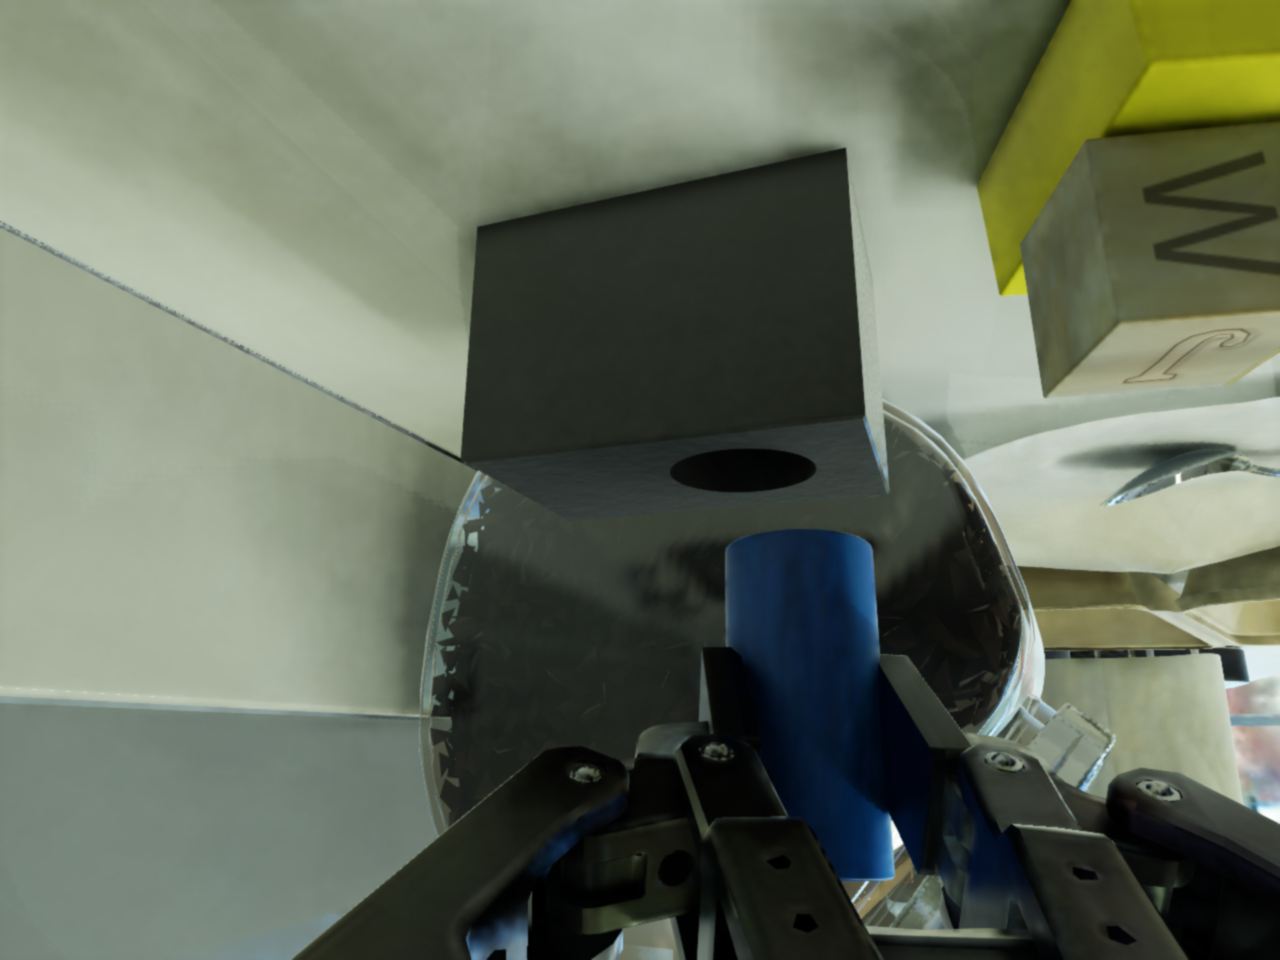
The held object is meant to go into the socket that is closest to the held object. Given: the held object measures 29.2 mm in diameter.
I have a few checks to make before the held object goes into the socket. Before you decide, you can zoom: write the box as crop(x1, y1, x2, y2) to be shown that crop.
crop(560, 320, 1130, 890)
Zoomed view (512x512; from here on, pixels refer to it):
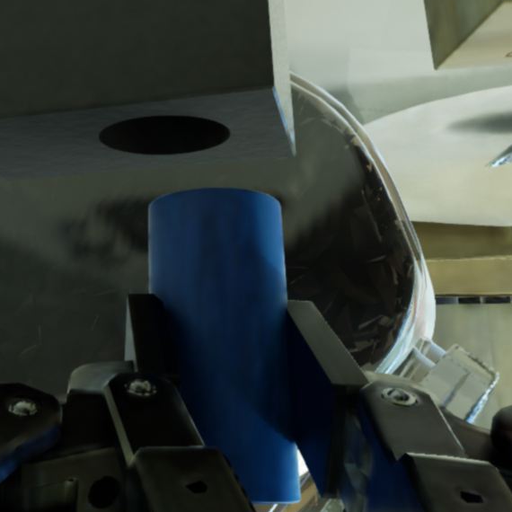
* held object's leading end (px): (213, 206)
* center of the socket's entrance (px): (164, 136)
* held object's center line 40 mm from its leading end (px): (220, 393)
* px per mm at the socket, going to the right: 4.2
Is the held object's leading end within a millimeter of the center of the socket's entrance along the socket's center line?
no
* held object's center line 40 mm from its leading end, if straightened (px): (222, 394)
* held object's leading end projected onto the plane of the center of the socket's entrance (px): (210, 130)
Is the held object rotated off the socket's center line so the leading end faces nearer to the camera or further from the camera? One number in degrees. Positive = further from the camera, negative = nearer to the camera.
4
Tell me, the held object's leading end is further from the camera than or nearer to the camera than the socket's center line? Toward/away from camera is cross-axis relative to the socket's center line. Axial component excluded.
nearer
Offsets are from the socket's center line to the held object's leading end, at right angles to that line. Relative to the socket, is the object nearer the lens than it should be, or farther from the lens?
Nearer
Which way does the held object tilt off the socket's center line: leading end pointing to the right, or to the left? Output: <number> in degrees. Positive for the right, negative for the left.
1
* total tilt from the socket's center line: 4 degrees
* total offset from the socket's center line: 0.0112 m
